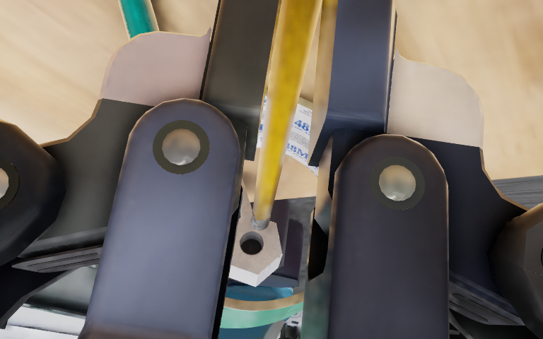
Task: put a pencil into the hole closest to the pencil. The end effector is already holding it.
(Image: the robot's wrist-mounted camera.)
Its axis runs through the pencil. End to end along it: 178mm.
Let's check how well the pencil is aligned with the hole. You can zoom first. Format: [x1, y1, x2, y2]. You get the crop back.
[200, 180, 300, 280]
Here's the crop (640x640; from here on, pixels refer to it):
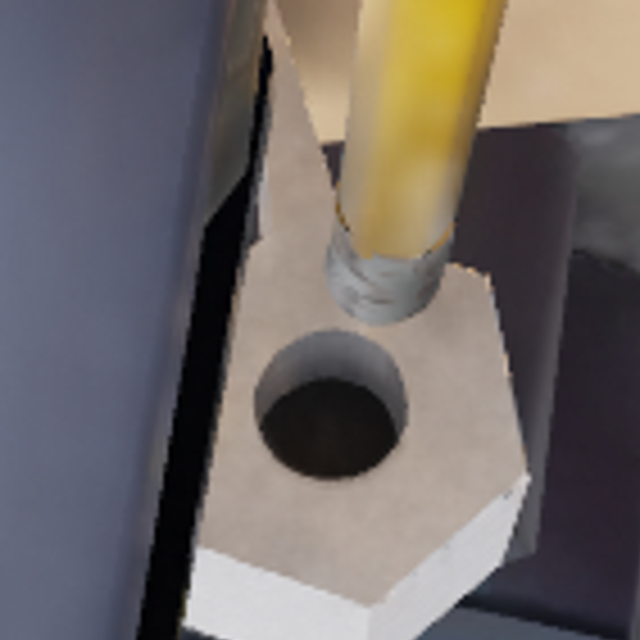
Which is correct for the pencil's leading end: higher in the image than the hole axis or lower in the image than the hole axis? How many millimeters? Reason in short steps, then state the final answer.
Leading end at (383, 269), hole at (332, 404)
Gap along the axis ≈ 45.5 mm
Pushed straight in, it lands at (363, 431)
Its miss has a component of 26.5 px down in the image
Scale that way ≈ 12.37 px/mm
Offset = 26.5 / 12.37 = 2.1 mm
Answer: Lower, 2.1 mm
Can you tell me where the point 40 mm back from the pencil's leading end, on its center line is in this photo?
(421, 62)
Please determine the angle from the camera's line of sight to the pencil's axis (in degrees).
17 deg
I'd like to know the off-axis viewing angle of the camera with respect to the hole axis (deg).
14 deg
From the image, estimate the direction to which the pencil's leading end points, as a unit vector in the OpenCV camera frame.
[-0.07, 0.38, 0.92]
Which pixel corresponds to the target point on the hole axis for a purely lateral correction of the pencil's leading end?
(346, 237)
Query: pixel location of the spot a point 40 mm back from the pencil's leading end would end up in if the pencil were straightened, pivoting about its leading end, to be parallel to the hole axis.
(409, 63)
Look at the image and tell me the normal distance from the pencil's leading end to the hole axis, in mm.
3.3 mm
